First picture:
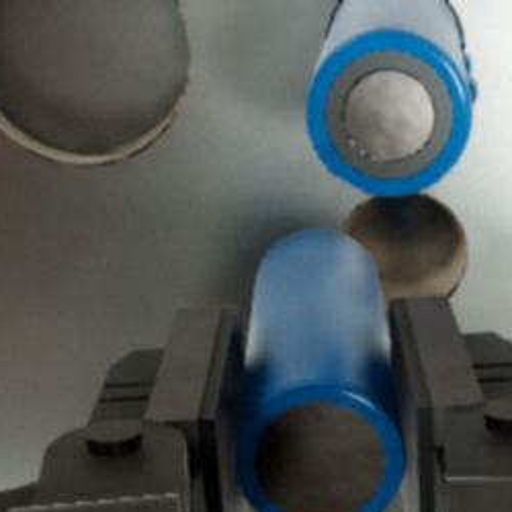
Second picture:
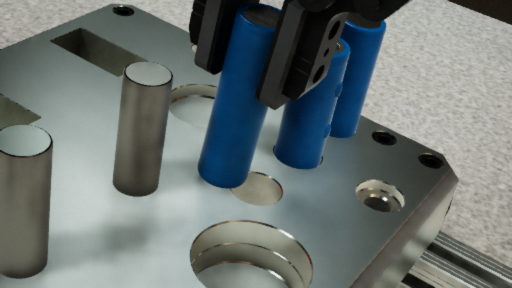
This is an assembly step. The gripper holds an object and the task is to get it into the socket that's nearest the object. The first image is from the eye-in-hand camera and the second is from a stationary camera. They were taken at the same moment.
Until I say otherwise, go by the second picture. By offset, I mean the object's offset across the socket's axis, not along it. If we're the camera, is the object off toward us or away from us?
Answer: away from us

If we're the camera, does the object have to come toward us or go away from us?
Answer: toward us

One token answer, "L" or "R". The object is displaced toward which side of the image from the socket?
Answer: L

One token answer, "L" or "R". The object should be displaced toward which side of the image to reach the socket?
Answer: R

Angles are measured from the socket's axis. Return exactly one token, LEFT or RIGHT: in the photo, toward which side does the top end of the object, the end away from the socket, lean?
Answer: RIGHT
